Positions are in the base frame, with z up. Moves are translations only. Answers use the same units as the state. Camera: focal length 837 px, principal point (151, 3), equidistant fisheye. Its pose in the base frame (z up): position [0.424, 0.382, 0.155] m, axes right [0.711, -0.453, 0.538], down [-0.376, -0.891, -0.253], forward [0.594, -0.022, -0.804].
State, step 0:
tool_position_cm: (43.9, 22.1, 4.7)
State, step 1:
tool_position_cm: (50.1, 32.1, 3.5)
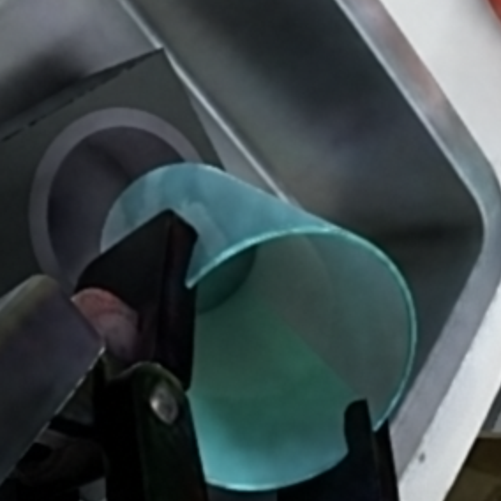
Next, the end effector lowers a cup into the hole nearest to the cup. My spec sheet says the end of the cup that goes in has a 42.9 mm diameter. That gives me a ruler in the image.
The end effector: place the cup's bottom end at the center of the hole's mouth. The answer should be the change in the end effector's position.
(0.1, 0.7, -1.9)

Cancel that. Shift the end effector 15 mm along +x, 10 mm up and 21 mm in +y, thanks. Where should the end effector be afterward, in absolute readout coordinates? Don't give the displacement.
(51.6, 34.2, 4.5)
